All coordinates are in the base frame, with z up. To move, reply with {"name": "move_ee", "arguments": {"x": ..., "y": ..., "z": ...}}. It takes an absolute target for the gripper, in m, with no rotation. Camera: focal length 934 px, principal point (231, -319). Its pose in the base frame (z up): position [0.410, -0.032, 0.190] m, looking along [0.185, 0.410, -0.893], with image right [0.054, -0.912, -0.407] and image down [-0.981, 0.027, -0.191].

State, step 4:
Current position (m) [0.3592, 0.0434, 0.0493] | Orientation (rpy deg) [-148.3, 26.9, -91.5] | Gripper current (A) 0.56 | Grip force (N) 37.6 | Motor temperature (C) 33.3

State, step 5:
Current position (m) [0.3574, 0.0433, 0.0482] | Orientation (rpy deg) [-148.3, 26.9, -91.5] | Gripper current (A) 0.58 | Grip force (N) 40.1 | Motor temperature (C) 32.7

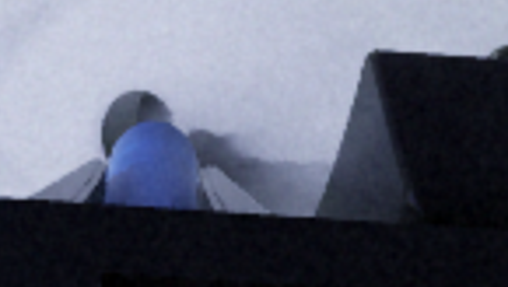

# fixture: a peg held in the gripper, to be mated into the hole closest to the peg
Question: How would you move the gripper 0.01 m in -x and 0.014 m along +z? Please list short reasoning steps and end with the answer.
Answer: Now at [0.3574, 0.0433, 0.0482]
Move by [-0.0100, 0.0000, 0.0140]
x: 0.3574 - 0.0100 = 0.3474
y: 0.0433 + 0.0000 = 0.0433
z: 0.0482 + 0.0140 = 0.0622
Answer: {"name": "move_ee", "arguments": {"x": 0.3474, "y": 0.0433, "z": 0.0622}}

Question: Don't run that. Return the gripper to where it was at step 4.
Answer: {"name": "move_ee", "arguments": {"x": 0.3592, "y": 0.0434, "z": 0.0493}}
